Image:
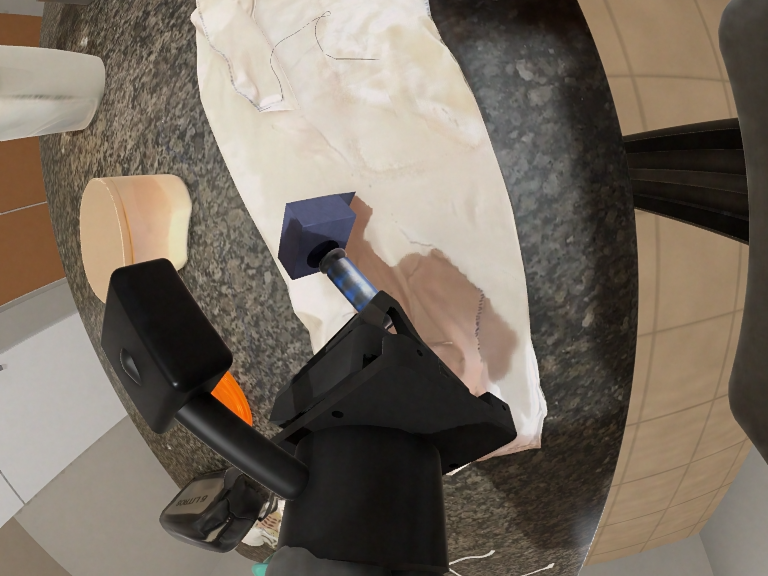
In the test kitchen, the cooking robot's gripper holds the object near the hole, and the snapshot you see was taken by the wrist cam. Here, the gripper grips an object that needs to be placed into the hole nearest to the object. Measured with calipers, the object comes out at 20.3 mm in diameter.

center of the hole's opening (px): [323, 254]
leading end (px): [330, 258]
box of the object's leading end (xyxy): [317, 247, 342, 269]
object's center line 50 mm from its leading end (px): [380, 315]
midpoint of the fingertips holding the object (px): [376, 308]
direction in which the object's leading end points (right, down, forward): [-0.66, -0.72, 0.23]
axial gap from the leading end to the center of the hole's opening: 5 mm
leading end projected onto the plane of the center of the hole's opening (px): [326, 253]
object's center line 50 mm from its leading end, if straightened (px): [374, 316]

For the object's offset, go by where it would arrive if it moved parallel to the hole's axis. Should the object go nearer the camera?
Yes

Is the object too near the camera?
No

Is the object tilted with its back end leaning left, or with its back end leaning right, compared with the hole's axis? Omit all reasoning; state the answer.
right

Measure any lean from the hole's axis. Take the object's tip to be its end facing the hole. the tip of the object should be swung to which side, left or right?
right

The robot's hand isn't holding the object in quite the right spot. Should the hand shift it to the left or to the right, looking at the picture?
It should shift it to the left.

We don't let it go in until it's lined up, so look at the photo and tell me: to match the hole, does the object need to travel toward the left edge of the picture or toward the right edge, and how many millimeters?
Toward the left edge, 2 mm

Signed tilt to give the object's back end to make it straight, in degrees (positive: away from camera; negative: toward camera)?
-8.9°

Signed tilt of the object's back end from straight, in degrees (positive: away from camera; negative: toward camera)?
+8.9°
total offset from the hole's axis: 3 mm
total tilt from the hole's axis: 9.6°
